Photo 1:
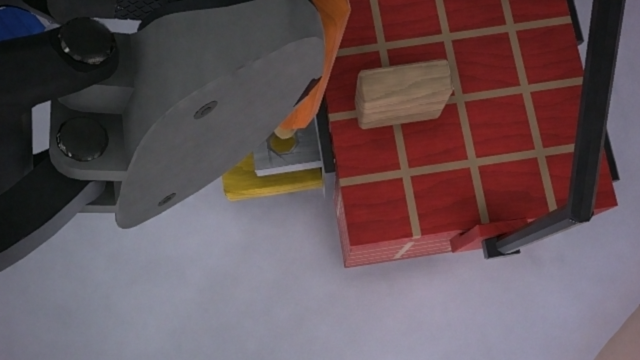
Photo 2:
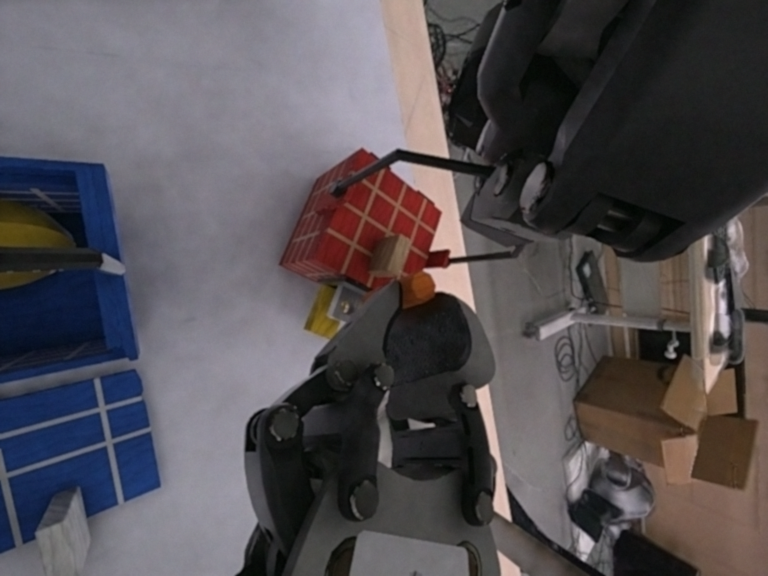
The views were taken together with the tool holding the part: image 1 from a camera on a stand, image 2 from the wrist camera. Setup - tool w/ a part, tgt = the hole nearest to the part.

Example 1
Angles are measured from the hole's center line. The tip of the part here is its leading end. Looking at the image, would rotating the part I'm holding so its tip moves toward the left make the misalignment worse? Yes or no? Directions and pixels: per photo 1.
Yes
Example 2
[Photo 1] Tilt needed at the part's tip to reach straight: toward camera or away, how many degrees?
Away, 7.4°
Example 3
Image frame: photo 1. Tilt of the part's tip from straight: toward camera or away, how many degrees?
Toward, 7.4°
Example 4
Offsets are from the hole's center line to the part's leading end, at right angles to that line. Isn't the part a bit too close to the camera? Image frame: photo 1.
Yes
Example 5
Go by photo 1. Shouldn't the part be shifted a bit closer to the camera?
No
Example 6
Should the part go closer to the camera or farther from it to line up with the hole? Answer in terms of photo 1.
Farther
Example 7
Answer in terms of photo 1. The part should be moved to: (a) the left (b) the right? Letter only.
a
